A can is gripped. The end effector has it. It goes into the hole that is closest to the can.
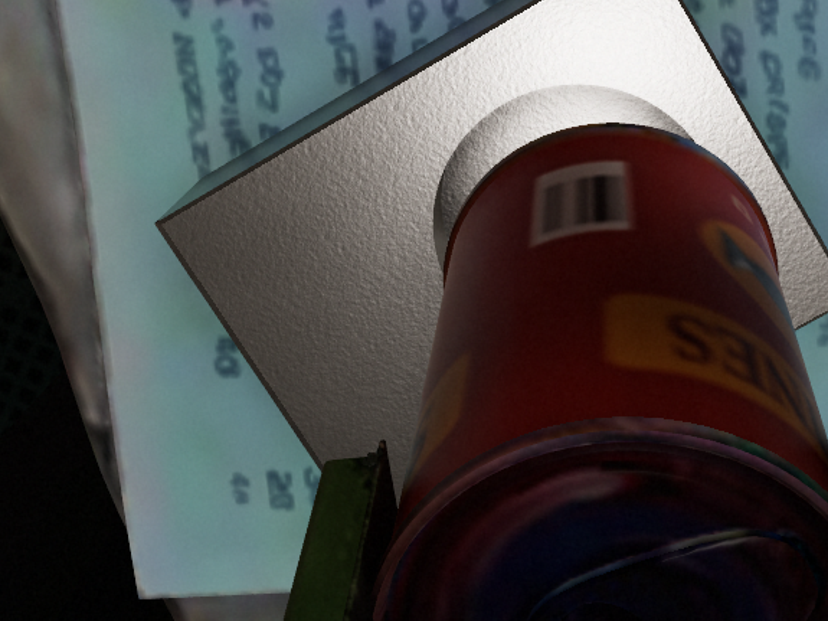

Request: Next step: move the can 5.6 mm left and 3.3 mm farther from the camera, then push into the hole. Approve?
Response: Not yet. Tilt the can's tail end 8° closer to the camera, pivoting on its leading end. Then make that move, and slide it straight in.
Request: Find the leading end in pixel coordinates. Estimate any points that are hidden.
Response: (609, 275)
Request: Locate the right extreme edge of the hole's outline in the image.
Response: (722, 221)
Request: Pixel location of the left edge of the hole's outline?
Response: (432, 229)
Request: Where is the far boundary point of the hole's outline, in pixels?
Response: (581, 362)
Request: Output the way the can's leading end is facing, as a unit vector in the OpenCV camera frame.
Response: [0.02, -0.32, 0.95]
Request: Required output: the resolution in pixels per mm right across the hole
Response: 5.2
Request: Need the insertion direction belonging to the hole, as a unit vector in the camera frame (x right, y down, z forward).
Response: [0.02, -0.19, 0.98]
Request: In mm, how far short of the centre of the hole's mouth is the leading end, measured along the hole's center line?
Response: 37.9 mm
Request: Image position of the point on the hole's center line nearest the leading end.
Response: (576, 295)
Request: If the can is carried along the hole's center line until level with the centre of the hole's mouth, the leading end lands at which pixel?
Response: (605, 208)
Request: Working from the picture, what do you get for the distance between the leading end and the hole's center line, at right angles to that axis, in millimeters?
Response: 6.4
